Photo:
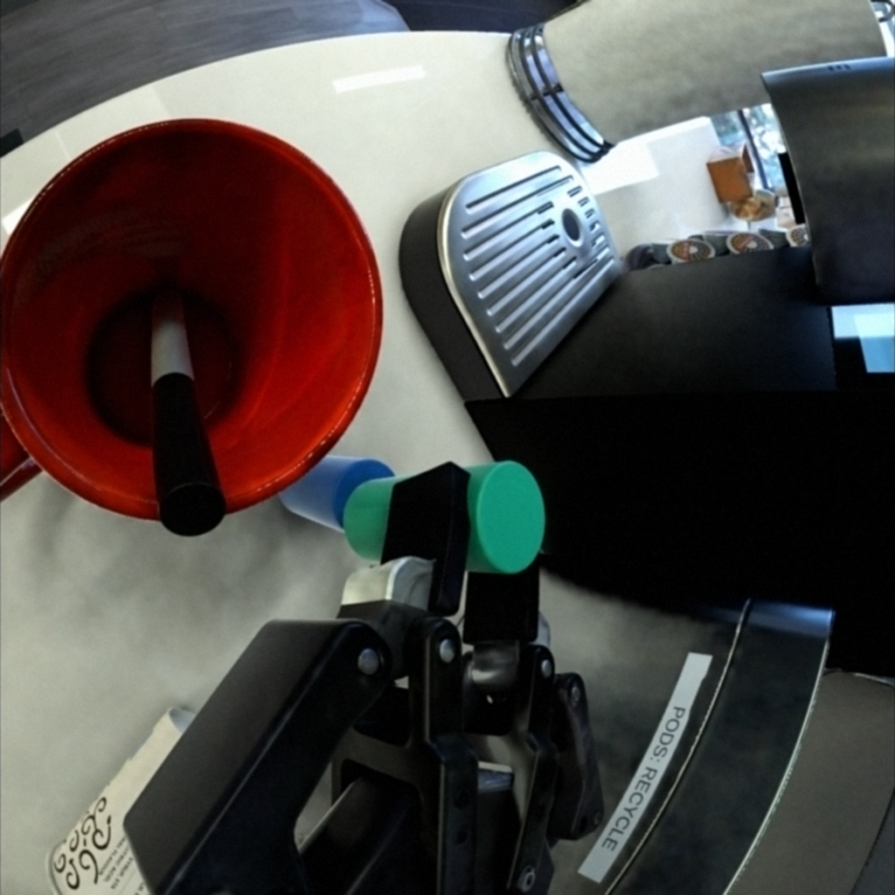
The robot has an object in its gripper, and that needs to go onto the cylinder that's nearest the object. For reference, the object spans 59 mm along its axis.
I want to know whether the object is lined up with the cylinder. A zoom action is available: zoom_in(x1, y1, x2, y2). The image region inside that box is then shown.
zoom_in(240, 370, 580, 710)
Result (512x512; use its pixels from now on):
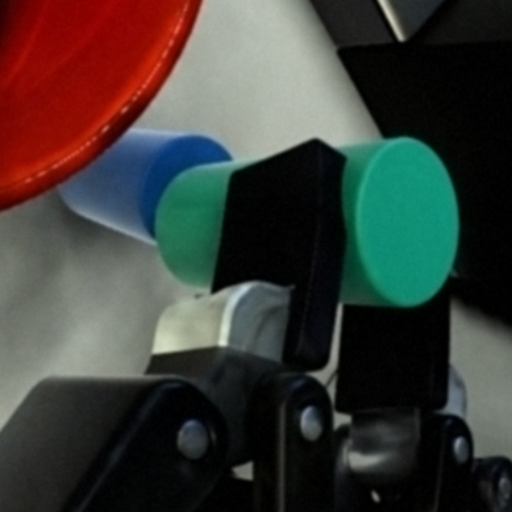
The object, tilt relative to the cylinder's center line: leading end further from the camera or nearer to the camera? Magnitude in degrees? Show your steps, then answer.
If it were straight, the object would be seen about 34° from end-on
It's seen about 36° from end-on
Its back end leans 36 - 34 = 2° further from the camera, so its leading end points nearer to the camera
Answer: nearer, 2 deg
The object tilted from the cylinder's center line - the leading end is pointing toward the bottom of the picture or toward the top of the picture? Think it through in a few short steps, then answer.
Leading end at [207, 228]
50 mm back along its center line: [374, 224]
If it were straight, that would be at [362, 271]
The difference has a component of 48.8 px toward the top of the picture
At about 5.64 px/mm, that's 48.8 / 5.64 = 8.7 mm
Its back end leans asin(8.7 / 50) = 10° that way, so its leading end points toward the bottom of the picture
Answer: down
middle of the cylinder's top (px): [193, 195]
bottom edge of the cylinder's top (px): [178, 253]
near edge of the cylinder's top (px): [141, 180]
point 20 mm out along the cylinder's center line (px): [240, 206]
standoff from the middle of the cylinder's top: 9.5 mm
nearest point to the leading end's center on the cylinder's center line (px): [214, 200]
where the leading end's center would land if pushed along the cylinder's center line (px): [186, 221]
